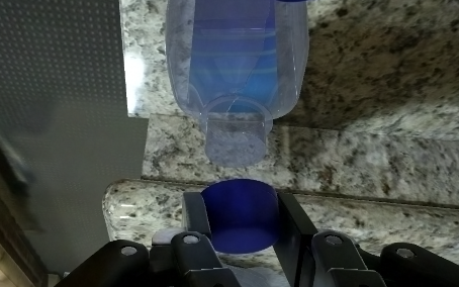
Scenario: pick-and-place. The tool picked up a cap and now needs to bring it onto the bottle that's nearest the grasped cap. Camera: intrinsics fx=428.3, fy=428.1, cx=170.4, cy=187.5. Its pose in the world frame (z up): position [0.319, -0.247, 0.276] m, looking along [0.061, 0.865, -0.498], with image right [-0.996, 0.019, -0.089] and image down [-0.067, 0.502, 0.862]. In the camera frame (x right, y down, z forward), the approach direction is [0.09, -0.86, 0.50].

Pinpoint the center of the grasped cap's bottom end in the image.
(236, 198)
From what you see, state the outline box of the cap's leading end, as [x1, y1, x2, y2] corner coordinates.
[197, 177, 276, 216]
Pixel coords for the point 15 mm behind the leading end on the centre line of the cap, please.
(239, 233)
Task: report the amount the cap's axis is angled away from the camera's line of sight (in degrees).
60.5 degrees
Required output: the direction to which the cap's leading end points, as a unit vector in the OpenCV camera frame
[0.00, -0.85, 0.52]
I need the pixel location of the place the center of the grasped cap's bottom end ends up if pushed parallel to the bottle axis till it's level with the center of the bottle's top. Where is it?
(237, 154)
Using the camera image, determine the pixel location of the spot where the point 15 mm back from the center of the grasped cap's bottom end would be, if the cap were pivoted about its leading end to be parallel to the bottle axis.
(236, 233)
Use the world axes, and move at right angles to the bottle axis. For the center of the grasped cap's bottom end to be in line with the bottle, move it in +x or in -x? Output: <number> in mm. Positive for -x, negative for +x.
-1.2
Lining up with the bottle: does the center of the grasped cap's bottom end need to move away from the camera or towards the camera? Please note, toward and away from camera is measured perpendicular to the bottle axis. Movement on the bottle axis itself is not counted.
towards
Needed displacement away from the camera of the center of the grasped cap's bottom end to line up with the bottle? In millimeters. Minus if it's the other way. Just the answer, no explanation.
-2.4
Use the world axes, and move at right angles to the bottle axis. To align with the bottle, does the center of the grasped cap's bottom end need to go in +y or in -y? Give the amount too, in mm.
-y, 2.3 mm
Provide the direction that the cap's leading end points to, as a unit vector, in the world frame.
[0.09, 0.02, -1.00]
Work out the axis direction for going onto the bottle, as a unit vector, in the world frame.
[0.00, 0.00, -1.00]
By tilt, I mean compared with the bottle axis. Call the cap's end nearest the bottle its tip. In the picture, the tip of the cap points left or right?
left
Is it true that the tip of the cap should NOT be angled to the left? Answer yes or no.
yes
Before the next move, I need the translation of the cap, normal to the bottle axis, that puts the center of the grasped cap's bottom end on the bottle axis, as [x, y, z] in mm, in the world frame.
[1.2, -2.3, 0.0]
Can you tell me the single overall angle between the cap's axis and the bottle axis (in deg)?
5.3 degrees
